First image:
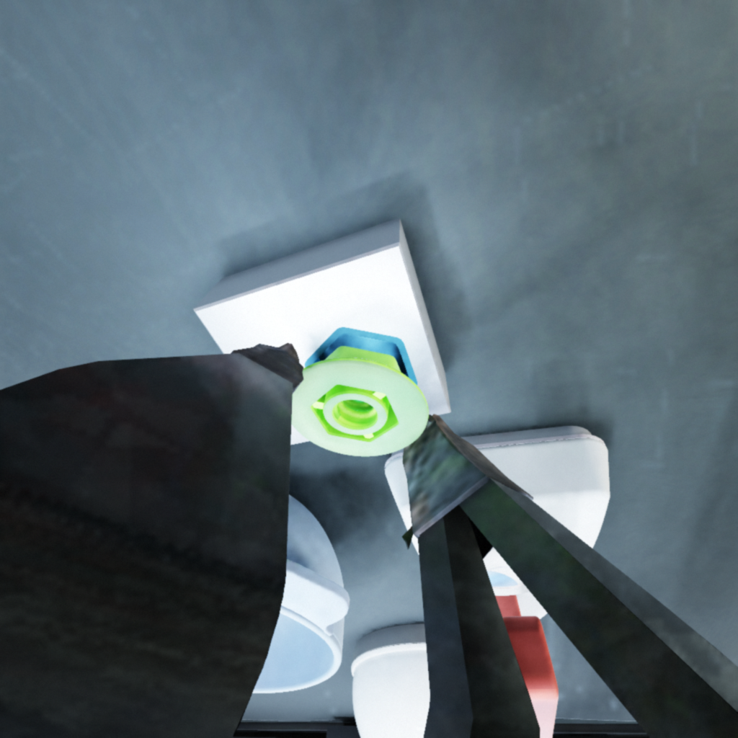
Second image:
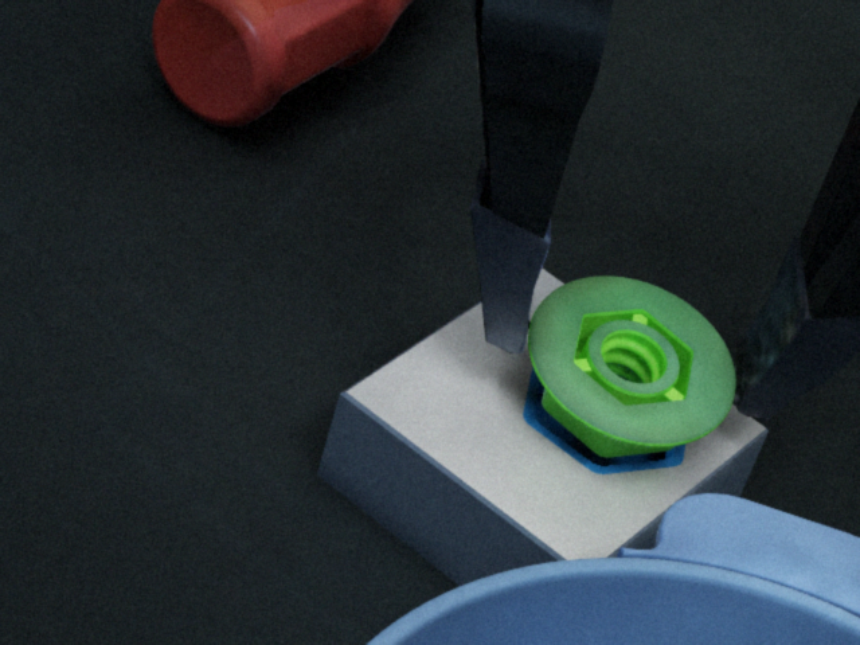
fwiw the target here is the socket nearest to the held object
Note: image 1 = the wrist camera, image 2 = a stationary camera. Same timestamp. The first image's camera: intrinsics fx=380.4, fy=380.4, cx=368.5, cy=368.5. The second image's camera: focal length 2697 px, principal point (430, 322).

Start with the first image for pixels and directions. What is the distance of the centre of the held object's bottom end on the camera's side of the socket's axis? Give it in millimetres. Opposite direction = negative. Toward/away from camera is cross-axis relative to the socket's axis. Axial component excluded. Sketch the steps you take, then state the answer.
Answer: The first image: leading end at (360, 382), socket at (361, 374)
The second image: leading end at (612, 400), socket at (607, 411)
Let g be the gap along the axis, d the offset away from the first image's camera, and s the offset to the right in the first image
s ≈ -0.1 mm
In the first image it looks 2.0 mm out along the axis: 0.61 g + 0.79 d = 2.0
In the second image it looks 2.0 mm out along the axis: 0.75 g - 0.5 d + 0.43 s = 2.0
Solving: g = 2.9 mm, d = 0.3 mm
So: -0.3
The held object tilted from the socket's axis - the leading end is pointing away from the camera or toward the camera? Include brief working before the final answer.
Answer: If it were straight, the held object would be seen about 39° from end-on
It's seen about 46° from end-on
Its rear end leans 46 - 39 = 7° away from the camera, so its leading end points toward the camera
So: toward
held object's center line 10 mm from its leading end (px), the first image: (355, 409)
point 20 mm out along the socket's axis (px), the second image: (639, 326)
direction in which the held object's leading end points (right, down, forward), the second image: [-0.26, 0.64, 0.72]
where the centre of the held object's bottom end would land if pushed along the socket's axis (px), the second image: (608, 412)
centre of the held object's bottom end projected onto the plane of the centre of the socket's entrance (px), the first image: (361, 375)
